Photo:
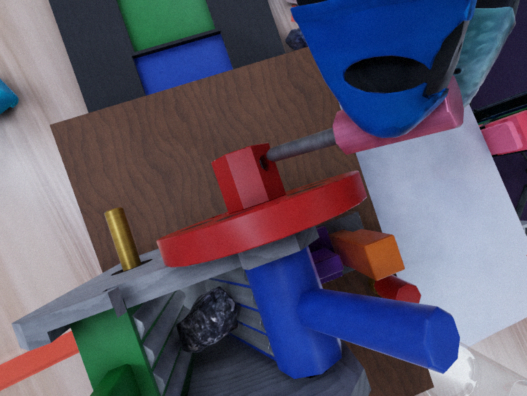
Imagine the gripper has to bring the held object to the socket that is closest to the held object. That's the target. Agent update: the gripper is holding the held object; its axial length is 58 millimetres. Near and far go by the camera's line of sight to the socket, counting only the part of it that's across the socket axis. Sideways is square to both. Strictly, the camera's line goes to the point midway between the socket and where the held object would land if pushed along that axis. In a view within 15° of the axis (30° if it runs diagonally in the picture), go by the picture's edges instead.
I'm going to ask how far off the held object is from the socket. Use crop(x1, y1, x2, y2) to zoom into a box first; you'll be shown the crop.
crop(250, 90, 360, 200)
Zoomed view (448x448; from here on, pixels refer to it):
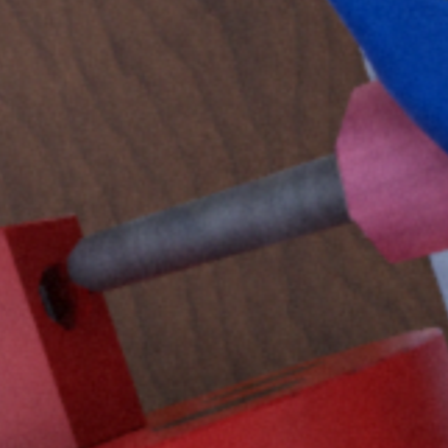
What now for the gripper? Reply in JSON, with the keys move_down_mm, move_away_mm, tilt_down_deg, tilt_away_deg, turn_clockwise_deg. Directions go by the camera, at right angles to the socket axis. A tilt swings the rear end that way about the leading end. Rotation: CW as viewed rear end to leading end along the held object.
{"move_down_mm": 1.7, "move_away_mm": -1.9, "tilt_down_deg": -6, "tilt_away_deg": 0, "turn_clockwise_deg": 0}
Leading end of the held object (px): (78, 268)
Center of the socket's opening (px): (65, 296)
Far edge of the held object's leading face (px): (94, 261)
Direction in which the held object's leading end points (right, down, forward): [-0.69, 0.11, 0.72]
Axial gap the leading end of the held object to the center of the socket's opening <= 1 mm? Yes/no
Yes
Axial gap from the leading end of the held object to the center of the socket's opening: 0.9 mm
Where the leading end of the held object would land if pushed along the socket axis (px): (72, 271)
